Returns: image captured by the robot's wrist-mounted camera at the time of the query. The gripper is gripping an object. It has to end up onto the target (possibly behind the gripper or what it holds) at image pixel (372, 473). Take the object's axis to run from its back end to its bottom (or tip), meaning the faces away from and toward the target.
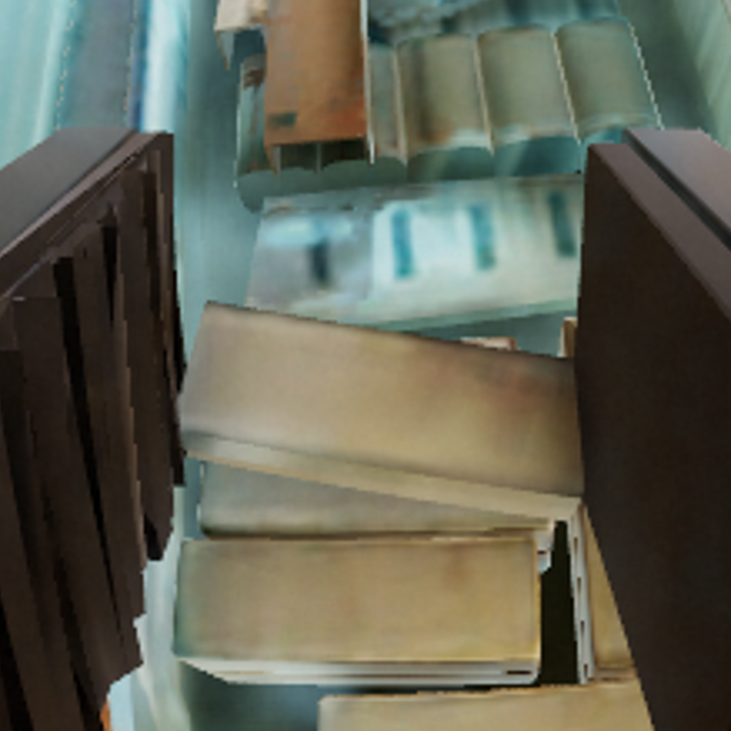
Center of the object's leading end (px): (385, 426)
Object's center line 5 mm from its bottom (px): (385, 403)
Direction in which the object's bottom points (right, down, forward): [0.00, 0.56, 0.83]
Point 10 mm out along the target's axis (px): (356, 438)
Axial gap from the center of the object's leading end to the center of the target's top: 8.0 mm
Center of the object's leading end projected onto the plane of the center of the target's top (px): (395, 455)
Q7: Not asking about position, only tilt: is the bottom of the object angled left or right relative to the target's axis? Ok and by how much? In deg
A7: 7° left
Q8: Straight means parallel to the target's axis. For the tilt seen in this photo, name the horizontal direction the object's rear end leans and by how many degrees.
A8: Right, 7°
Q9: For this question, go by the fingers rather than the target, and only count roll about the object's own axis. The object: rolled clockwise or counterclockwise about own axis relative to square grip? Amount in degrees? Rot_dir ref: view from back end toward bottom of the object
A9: 10° clockwise
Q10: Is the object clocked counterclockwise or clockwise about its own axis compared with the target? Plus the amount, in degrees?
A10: 9° clockwise
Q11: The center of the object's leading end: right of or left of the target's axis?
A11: Right
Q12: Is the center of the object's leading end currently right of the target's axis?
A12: Yes
